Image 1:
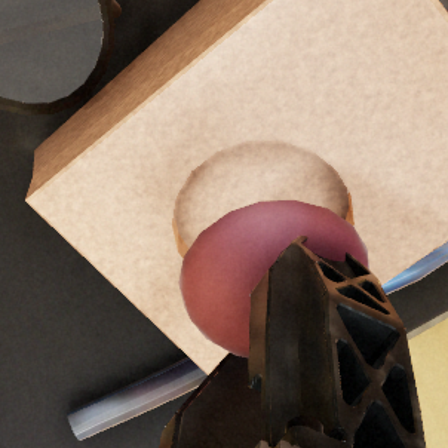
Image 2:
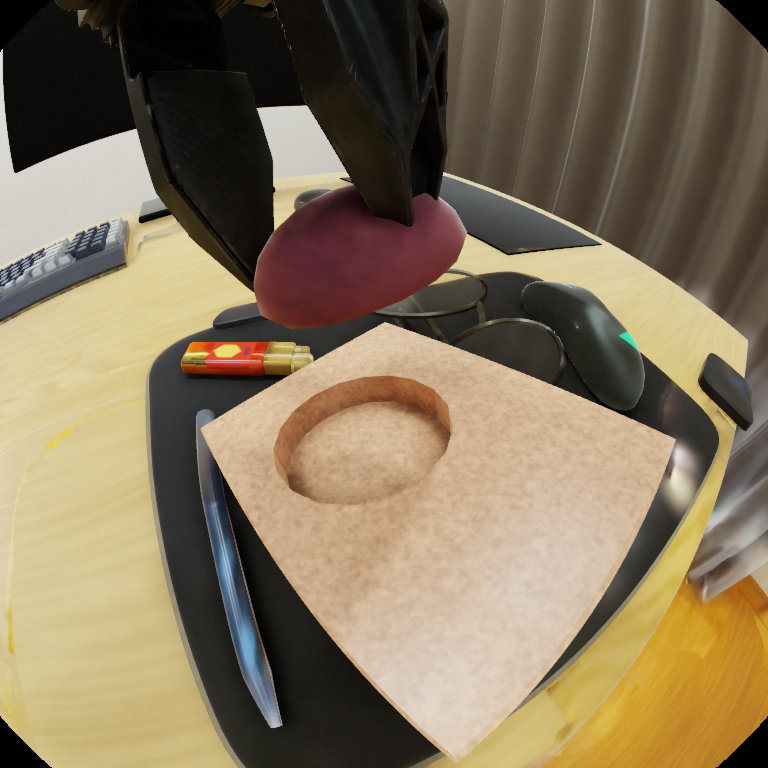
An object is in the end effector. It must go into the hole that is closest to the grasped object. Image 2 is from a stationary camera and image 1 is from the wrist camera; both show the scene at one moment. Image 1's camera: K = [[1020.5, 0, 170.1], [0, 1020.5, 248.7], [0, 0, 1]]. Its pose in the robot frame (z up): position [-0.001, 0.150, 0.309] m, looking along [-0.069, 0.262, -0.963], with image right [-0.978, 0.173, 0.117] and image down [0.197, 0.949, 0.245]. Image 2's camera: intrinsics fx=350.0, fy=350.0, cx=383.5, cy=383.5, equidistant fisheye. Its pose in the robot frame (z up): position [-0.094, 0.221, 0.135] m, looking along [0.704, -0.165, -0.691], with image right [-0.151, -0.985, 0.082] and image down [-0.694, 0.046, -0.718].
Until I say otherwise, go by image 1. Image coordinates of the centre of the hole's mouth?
x=262, y=223
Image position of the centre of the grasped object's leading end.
x=272, y=271
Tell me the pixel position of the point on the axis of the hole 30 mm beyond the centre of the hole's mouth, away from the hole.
x=269, y=288
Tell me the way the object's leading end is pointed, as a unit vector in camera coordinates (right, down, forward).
[-0.05, -0.61, 0.79]
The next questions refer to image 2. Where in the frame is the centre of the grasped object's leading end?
x=362, y=270
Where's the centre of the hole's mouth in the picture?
x=359, y=429
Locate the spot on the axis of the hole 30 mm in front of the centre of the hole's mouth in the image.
x=326, y=317
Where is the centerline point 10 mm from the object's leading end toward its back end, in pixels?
x=342, y=221
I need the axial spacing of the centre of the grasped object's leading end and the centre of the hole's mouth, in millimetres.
37.8
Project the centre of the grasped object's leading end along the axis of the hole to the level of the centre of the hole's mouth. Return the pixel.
x=396, y=423
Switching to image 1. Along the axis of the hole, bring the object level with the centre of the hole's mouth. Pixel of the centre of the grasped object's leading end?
x=263, y=191
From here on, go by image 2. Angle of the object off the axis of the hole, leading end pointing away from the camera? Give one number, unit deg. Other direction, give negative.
+2
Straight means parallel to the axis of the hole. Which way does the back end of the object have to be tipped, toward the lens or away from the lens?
Away from the lens
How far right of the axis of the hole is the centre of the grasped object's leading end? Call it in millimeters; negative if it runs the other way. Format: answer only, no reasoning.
+8.9
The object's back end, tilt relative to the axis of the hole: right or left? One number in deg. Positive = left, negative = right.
+9
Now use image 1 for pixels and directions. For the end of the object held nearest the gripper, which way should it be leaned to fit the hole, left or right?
left
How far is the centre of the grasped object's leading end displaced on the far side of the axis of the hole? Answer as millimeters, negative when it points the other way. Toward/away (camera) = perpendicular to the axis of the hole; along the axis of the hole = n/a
-8.9
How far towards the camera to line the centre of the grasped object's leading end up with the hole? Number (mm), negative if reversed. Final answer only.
-8.9
